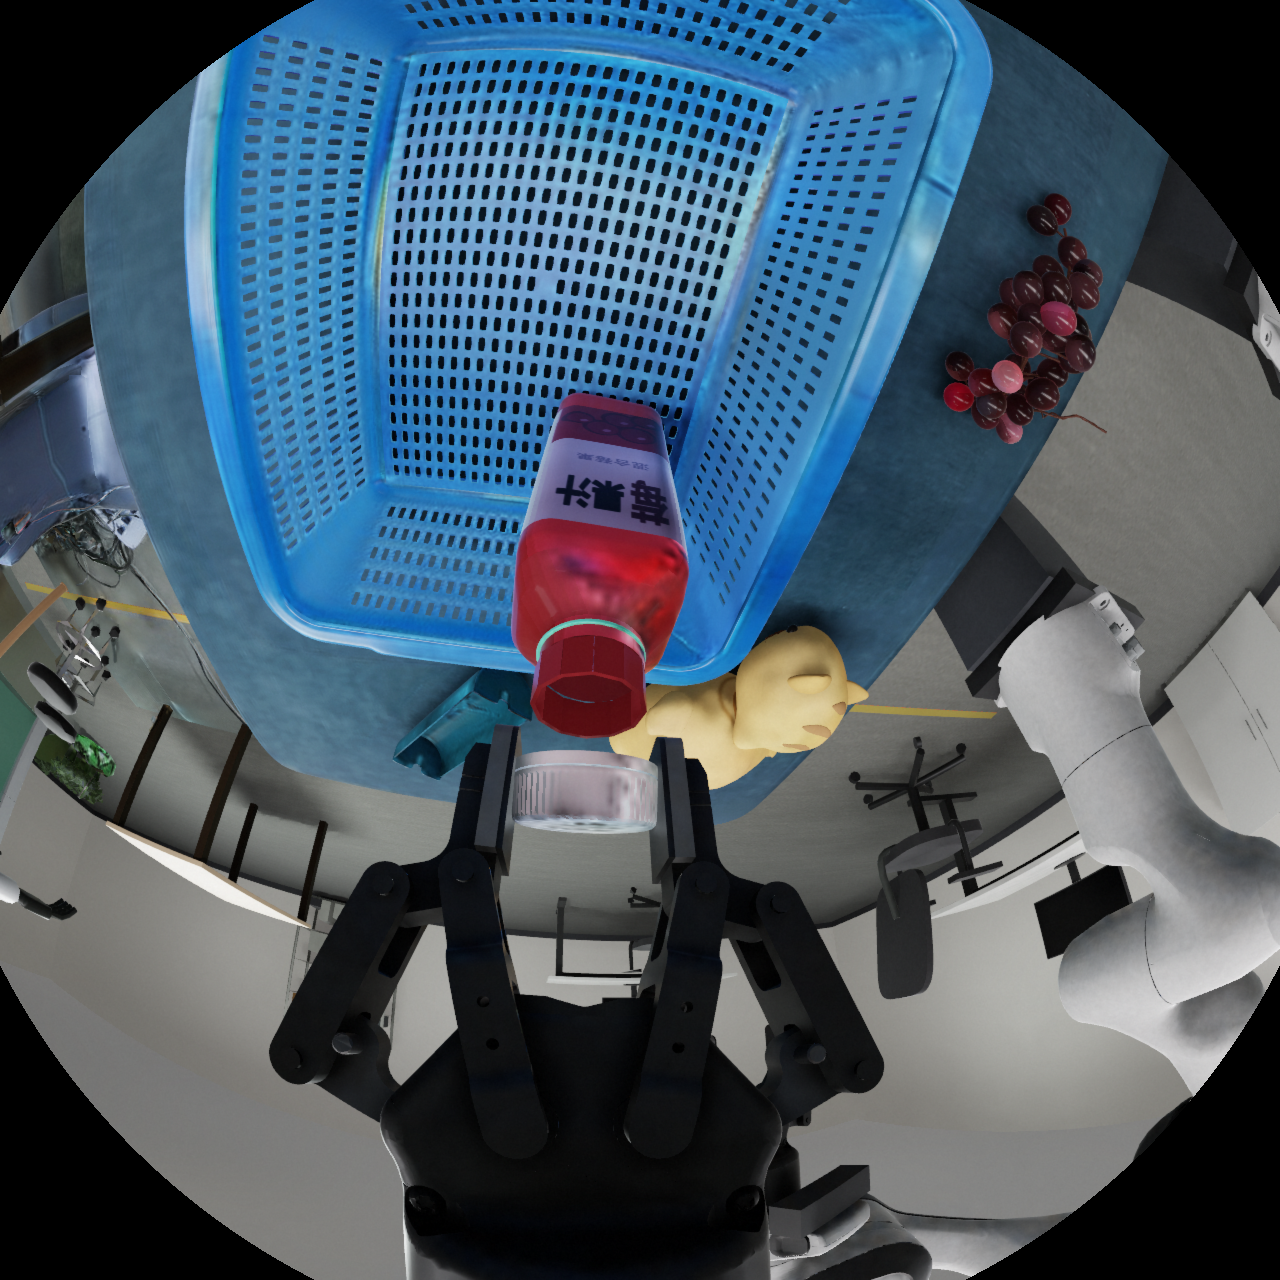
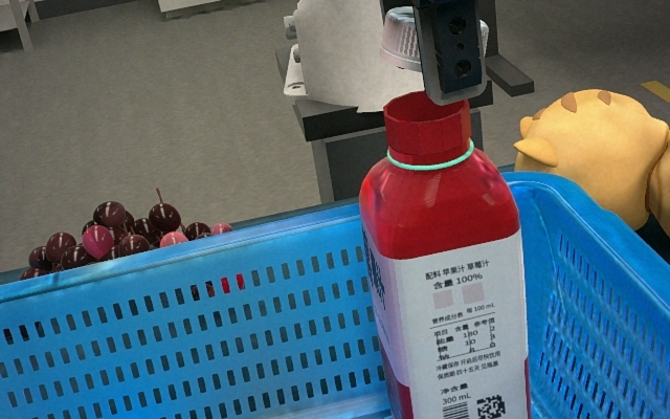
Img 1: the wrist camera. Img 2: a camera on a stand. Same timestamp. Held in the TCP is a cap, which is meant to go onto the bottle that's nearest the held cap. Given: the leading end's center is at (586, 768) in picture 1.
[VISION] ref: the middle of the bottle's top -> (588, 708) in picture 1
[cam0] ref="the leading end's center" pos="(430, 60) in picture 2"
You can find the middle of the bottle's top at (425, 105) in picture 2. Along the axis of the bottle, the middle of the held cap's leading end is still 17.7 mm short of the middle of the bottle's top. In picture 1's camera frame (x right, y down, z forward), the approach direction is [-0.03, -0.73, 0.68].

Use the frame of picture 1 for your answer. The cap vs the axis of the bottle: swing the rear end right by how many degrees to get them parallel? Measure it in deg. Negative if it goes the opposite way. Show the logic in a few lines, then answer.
Leading end at (586, 768)
10 mm back along its center line: (584, 803)
If it were straight, that would be at (584, 800)
The difference has a component of 0.2 px left
At about 3.69 px/mm, that's 0.2 / 3.69 = 0.1 mm
Its rear end leans asin(0.1 / 10) = 1° that way, so its leading end points right
Final answer: 1

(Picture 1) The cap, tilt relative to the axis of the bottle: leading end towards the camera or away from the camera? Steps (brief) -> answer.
Leading end at (586, 768)
10 mm back along its center line: (584, 803)
If it were straight, that would be at (584, 800)
The difference has a component of 4.0 px away from the camera
At about 1.48 px/mm, that's 4.0 / 1.48 = 2.7 mm
Its rear end leans asin(2.7 / 10) = 16° that way, so its leading end points towards the camera
Final answer: towards

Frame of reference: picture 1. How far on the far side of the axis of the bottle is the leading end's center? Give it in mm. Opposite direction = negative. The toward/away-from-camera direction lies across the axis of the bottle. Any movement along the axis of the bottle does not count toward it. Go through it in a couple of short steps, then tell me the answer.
Picture 1: leading end at (586, 768), bottle at (588, 708)
Picture 2: leading end at (430, 60), bottle at (425, 105)
Let g be the gap along the axis, d the offset away from picture 1's camera, and s the offset to the right in picture 1
s ≈ -0.1 mm
In picture 1 it looks 16.9 mm out along the axis: 0.82 g + 0.57 d = 16.9
In picture 2 it looks 3.8 mm across the axis (right is positive): 0.94 d - 0.34 s = 3.8
Solving: g = 17.8 mm, d = 4.0 mm
Final answer: 4.0
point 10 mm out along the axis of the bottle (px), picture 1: (587, 737)
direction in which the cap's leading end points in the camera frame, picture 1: [0.01, -0.89, 0.46]
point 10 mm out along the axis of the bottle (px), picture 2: (423, 82)
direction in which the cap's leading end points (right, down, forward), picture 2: [-0.12, 0.91, 0.40]
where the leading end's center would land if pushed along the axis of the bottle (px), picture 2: (435, 103)
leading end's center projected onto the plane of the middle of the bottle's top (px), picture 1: (588, 715)
